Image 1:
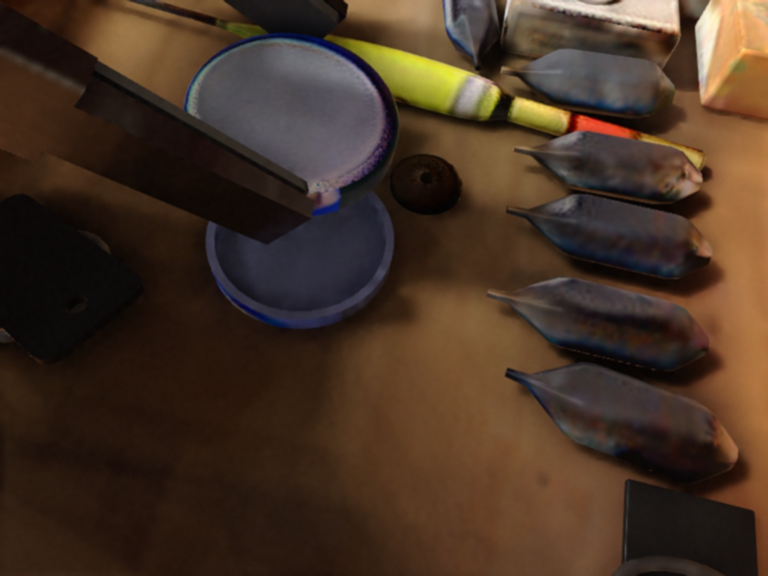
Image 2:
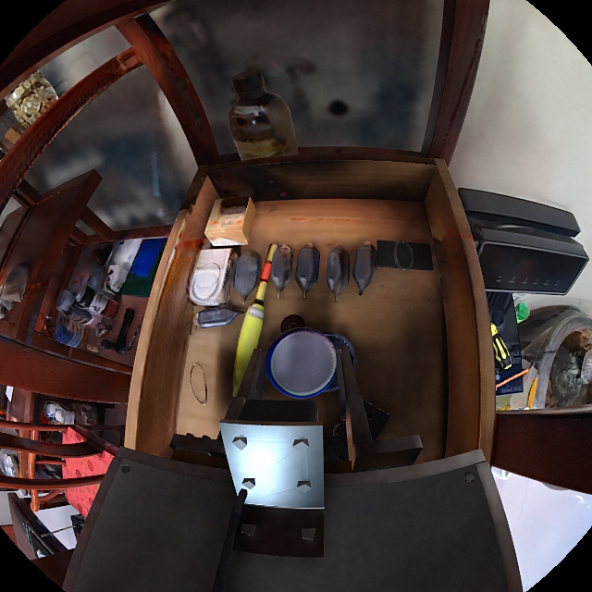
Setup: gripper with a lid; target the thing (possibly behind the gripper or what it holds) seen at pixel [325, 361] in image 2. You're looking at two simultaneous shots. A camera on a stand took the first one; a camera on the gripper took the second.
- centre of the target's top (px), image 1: (301, 235)
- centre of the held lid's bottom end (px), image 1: (293, 128)
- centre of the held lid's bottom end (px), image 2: (301, 363)
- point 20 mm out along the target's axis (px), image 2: (324, 357)
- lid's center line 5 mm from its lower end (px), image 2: (300, 361)
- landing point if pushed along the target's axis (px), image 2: (305, 366)
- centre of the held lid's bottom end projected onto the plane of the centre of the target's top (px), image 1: (296, 184)

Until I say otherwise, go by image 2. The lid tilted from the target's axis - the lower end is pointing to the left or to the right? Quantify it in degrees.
left, 2°

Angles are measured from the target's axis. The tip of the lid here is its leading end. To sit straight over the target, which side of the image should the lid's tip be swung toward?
Right

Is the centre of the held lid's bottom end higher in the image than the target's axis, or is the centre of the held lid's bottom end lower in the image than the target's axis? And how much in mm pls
lower, 3.6 mm

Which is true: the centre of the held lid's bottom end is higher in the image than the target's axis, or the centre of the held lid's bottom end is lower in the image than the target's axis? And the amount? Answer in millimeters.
lower, 3.6 mm

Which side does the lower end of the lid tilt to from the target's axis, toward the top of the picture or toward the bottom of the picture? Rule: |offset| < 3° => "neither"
down

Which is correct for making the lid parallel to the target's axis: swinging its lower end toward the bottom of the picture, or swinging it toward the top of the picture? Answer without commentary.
up

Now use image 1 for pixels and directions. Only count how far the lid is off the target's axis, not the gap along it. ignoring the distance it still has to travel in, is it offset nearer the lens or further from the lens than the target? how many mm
further from the lens, 15.4 mm

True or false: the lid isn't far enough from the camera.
False
